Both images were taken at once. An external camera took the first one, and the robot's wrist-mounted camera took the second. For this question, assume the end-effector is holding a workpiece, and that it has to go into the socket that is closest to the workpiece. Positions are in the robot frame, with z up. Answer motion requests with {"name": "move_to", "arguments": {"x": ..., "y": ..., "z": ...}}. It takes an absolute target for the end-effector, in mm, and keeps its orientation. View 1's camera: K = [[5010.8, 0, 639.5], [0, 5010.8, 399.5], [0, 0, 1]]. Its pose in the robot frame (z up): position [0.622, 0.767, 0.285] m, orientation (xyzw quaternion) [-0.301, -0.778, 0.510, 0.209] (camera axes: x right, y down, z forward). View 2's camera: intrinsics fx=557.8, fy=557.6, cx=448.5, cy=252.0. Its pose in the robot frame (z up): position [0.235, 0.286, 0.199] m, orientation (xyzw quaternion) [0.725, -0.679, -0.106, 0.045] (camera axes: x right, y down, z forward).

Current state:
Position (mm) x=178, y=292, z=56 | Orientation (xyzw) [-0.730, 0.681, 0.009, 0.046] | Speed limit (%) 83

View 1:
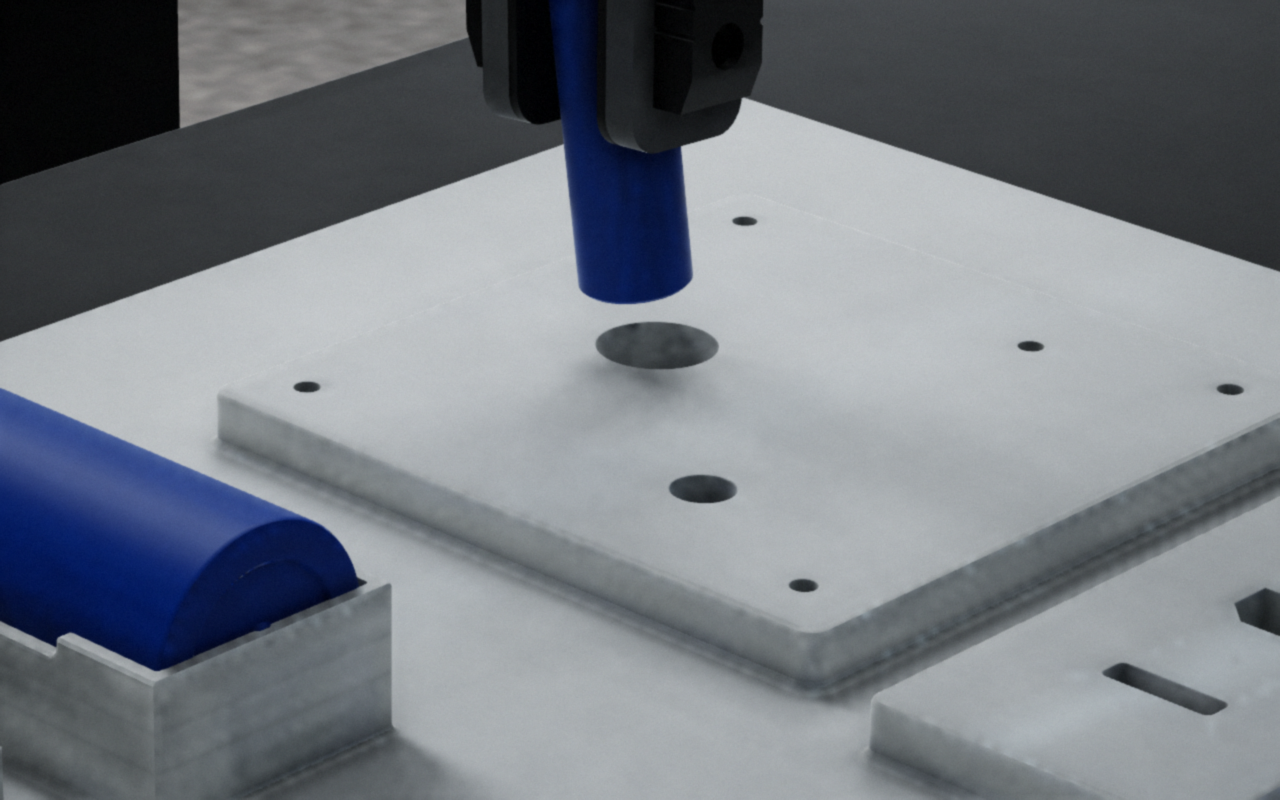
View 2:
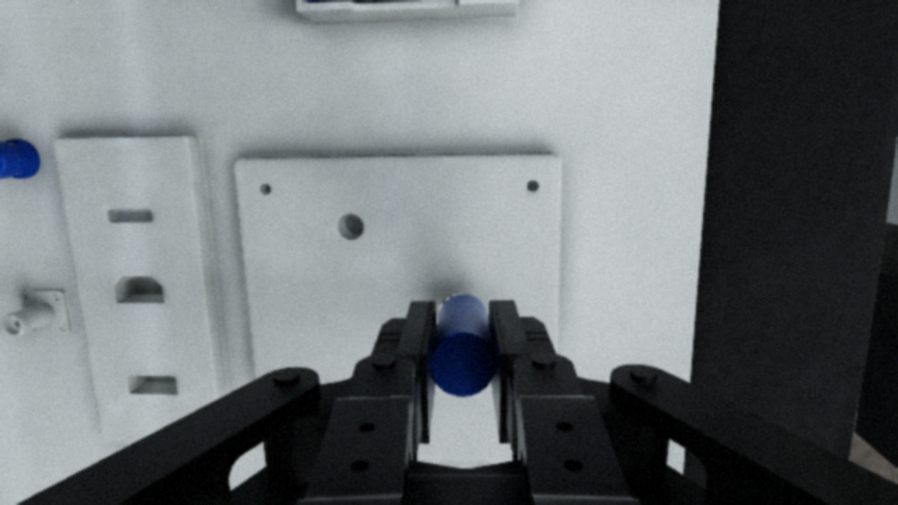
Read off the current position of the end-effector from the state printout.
x=178, y=292, z=56
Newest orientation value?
[-0.730, 0.681, 0.009, 0.046]
